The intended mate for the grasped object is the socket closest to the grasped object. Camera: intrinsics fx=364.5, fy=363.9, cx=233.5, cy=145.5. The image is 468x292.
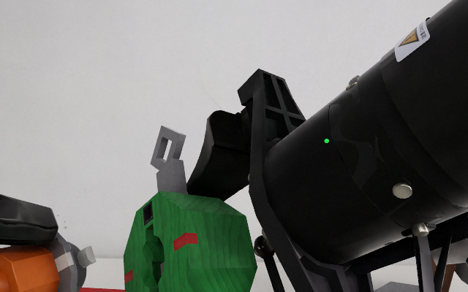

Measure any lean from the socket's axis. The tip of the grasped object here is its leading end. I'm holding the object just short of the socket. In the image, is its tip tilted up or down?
Up
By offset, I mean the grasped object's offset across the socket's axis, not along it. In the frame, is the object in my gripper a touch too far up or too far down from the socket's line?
down
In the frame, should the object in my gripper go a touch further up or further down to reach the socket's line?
up
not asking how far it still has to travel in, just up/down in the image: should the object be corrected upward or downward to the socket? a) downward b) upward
b
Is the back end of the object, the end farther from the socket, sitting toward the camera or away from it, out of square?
Toward the camera
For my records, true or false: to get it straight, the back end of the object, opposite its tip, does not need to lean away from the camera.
False
